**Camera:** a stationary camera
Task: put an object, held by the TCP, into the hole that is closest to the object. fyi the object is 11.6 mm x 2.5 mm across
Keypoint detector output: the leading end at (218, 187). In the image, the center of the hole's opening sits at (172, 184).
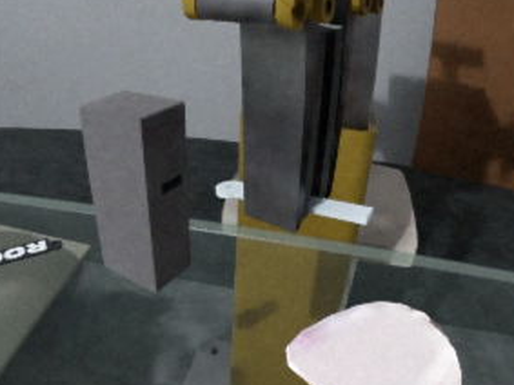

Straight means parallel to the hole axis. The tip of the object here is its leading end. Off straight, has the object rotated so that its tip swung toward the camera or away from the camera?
Away from the camera
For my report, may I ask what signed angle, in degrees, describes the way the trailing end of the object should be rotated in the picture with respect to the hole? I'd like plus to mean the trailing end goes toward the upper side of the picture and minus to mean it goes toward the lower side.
-7°
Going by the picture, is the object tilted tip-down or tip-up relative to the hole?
tip-down
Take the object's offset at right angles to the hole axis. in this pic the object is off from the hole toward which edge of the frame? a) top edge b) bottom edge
a
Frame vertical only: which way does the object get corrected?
Toward the bottom
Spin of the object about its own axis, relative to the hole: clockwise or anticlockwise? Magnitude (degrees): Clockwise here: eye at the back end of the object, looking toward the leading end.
Unclear from this view: somewhere between 10° clockwise and 19° anticlockwise. A closer look or another angle would help.
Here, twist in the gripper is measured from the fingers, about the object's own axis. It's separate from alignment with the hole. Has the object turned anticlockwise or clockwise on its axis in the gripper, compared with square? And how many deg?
Unclear from this view: probably between 21° clockwise and 8° anticlockwise. I'd look again from closer, or from another side.
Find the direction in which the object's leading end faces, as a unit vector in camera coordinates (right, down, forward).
[-0.77, -0.22, 0.59]
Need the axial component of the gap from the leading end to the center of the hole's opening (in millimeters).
26.2 mm
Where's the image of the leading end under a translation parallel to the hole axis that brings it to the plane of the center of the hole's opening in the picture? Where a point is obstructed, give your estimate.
(171, 171)
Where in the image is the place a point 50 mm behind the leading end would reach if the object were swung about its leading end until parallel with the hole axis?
(327, 224)
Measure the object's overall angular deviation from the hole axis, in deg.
8°
